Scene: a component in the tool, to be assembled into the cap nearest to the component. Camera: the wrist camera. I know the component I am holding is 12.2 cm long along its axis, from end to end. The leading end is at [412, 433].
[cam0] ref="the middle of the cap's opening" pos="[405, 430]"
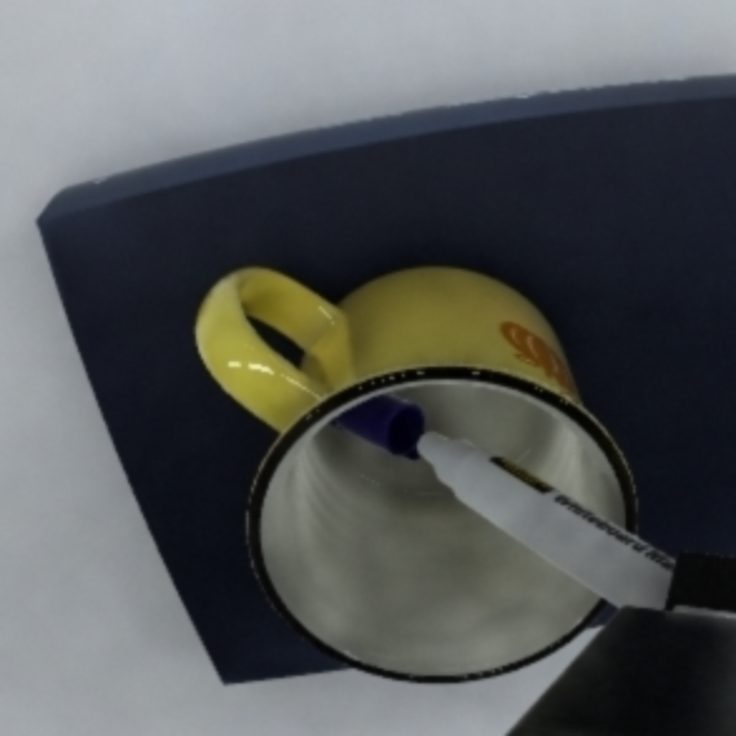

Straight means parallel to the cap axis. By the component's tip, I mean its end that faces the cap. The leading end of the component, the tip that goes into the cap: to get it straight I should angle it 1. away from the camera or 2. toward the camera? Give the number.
2

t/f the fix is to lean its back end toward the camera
false

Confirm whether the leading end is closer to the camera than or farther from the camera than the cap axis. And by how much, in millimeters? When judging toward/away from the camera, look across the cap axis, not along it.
4.7 mm closer

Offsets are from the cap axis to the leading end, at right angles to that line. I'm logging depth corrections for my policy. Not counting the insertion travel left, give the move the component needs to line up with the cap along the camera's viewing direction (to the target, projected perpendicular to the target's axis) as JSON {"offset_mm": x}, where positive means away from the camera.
{"offset_mm": 4.7}

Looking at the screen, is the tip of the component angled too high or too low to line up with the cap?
Too high

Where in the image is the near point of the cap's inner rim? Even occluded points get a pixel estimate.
[390, 423]

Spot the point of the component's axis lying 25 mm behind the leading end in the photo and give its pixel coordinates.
[467, 469]

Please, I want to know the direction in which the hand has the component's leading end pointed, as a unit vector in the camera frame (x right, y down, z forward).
[-0.67, -0.36, 0.65]

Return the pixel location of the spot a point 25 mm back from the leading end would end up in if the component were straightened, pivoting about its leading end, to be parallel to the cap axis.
[478, 462]

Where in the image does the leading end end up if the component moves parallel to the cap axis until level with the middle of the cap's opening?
[394, 425]
